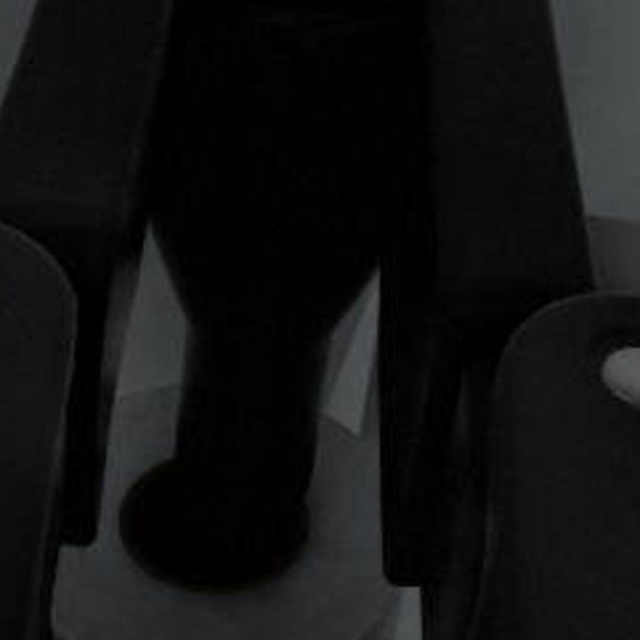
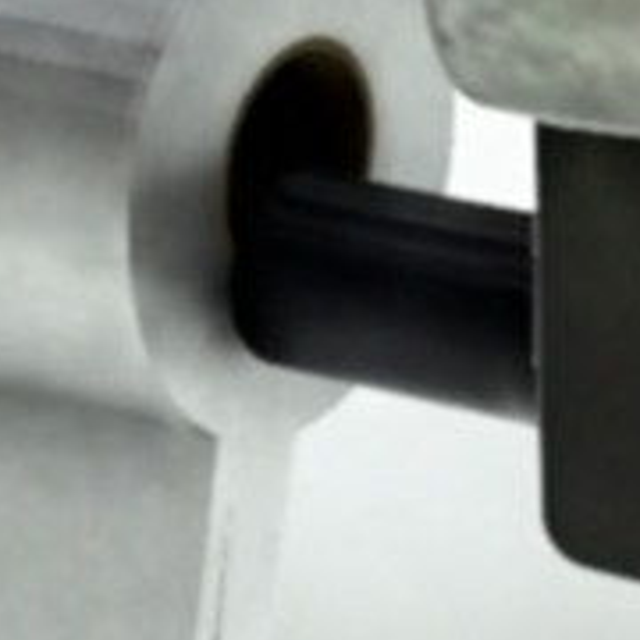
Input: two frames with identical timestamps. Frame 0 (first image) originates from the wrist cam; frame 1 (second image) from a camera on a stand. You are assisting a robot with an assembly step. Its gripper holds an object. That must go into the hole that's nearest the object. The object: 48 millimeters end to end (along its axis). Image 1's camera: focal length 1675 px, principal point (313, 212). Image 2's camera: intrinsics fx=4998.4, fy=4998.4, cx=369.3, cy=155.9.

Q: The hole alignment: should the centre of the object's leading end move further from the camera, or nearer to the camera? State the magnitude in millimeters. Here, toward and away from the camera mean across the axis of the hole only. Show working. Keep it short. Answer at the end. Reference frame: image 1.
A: Image 1: leading end at (242, 472), hole at (214, 519)
Image 2: leading end at (286, 265), hole at (298, 168)
Let g be the gap along the axis, d the offset away from image 1's camera, and s the offset to the right in image 1
s ≈ 1.8 mm
In image 1 it looks 3.8 mm out along the axis: 0.66 g + 0.75 d - 0.01 s = 3.8
In image 2 it looks 5.2 mm across the axis (down is positive): 0.91 d + 0.41 s = 5.2
Solving: g = 0.2 mm, d = 4.9 mm
Answer: 4.9 mm nearer
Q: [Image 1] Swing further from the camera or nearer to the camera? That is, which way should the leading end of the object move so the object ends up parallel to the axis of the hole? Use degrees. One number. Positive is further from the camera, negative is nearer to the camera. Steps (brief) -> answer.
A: Leading end at (242, 472)
30 mm back along its center line: (280, 165)
If it were straight, that would be at (276, 161)
The difference has a component of 2.7 px nearer to the camera
At about 8.87 px/mm, that's 2.7 / 8.87 = 0.3 mm
Its back end leans asin(0.3 / 30) = 1° that way, so its leading end points further from the camera
Answer: -1
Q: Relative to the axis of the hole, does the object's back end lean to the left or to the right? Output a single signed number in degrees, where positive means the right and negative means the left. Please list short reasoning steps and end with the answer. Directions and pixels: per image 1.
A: Leading end at (242, 472)
30 mm back along its center line: (280, 165)
If it were straight, that would be at (276, 161)
The difference has a component of 3.7 px to the right
At about 15.01 px/mm, that's 3.7 / 15.01 = 0.2 mm
Its back end leans asin(0.2 / 30) = 0° that way
Answer: 0
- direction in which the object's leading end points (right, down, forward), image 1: [-0.11, 0.78, 0.62]
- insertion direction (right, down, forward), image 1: [-0.10, 0.78, 0.61]
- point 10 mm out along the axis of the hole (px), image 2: (454, 201)
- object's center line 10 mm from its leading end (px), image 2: (441, 299)
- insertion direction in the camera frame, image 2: [-0.82, -0.17, 0.55]
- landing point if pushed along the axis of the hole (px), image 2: (282, 264)
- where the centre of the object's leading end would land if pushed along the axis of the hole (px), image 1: (242, 474)
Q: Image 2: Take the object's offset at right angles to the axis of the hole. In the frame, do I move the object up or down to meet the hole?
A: up
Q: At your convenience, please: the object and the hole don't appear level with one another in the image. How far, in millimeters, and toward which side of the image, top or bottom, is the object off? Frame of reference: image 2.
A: Toward the bottom, 5.2 mm
